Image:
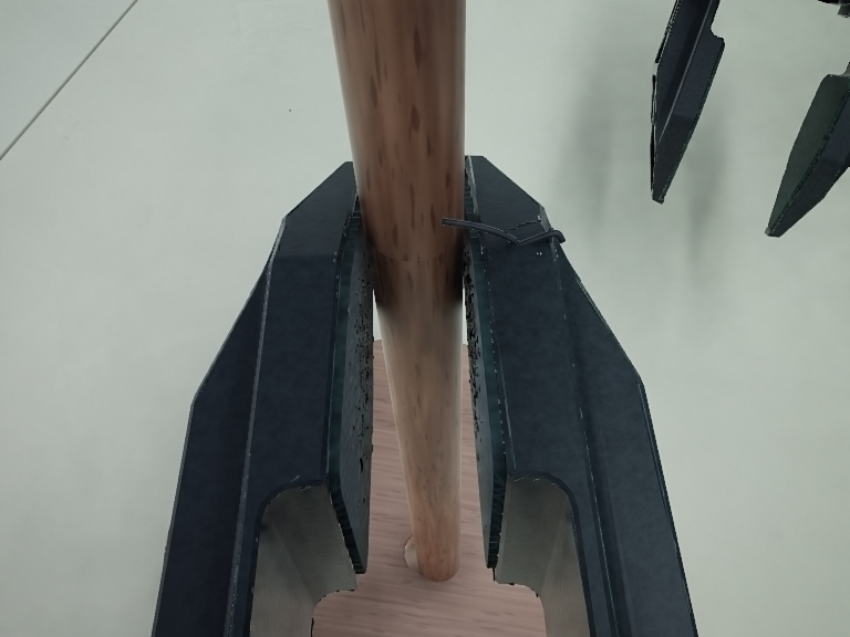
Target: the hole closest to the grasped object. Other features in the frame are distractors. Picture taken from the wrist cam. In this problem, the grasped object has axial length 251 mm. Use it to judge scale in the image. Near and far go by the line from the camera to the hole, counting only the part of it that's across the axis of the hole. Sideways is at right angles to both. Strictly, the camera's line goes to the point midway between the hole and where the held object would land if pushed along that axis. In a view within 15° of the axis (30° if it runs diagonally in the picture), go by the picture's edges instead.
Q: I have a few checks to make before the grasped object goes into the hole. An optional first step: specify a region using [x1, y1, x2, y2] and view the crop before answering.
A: [360, 497, 500, 637]
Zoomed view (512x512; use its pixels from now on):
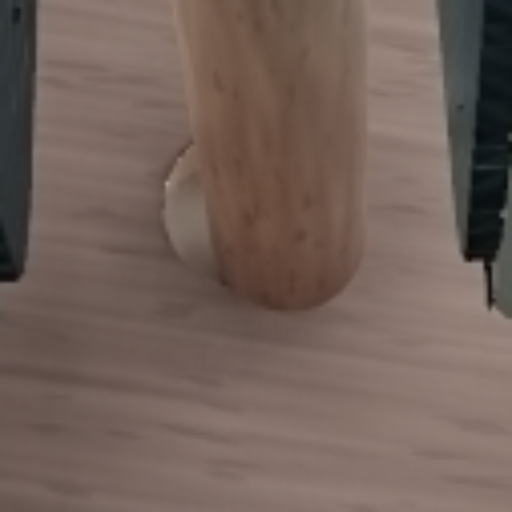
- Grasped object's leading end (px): (288, 234)
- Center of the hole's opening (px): (245, 204)
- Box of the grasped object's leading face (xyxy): [211, 156, 366, 314]
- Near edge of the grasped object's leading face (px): (256, 308)
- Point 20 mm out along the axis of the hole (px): (280, 121)
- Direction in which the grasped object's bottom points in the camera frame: [0.03, 0.52, 0.85]
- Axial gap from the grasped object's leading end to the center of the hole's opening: 4 mm
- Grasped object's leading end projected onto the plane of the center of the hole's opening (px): (281, 248)
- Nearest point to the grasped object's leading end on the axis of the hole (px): (251, 190)
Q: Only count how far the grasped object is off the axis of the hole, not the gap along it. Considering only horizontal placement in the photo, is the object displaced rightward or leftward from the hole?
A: It's displaced rightward.
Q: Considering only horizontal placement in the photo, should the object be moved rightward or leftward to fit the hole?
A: It should be moved leftward.
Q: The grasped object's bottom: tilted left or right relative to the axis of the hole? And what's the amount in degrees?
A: 7.7° right
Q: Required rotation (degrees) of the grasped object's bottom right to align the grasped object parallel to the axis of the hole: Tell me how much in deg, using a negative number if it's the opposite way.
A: -7.7
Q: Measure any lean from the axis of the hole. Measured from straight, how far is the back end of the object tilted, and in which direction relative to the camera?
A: 5.4°, toward the camera
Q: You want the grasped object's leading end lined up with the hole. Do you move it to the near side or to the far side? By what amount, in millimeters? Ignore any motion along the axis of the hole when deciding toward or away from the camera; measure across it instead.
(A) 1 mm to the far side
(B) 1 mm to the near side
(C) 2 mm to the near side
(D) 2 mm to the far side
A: D
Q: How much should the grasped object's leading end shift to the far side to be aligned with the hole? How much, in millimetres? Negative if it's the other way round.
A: 2
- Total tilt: 9.4°
